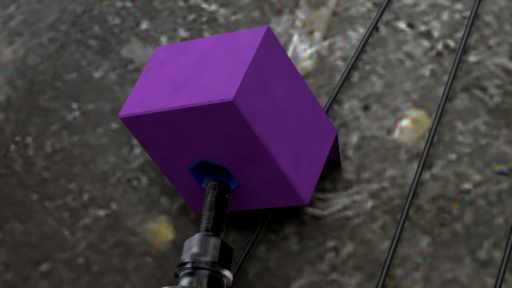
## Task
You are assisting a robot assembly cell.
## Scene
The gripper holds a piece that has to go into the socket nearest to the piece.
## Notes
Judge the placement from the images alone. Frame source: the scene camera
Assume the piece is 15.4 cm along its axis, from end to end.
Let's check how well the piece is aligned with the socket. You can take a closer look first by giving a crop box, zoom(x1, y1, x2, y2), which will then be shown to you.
zoom(100, 68, 320, 288)
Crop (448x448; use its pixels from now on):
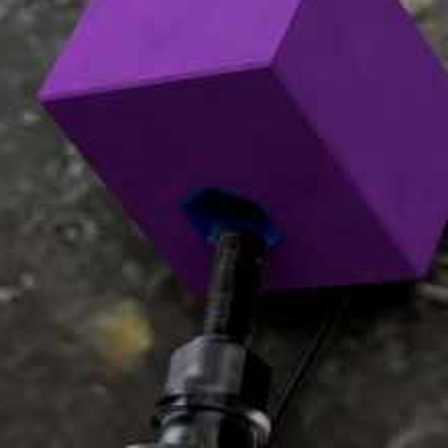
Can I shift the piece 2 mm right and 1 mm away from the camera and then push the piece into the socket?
No. That move goes the wrong way. Swing the piece's tail end 13° left and 6° toward the camera, pivoting on its leading end. Move the piece 2 mm left and 1 mm away from the camera. Then slide it straight in.
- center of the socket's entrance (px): (231, 222)
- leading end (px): (242, 237)
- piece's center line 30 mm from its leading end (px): (210, 428)
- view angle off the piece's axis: 62°
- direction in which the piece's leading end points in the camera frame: [0.14, -0.86, 0.50]
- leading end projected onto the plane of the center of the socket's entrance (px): (248, 226)
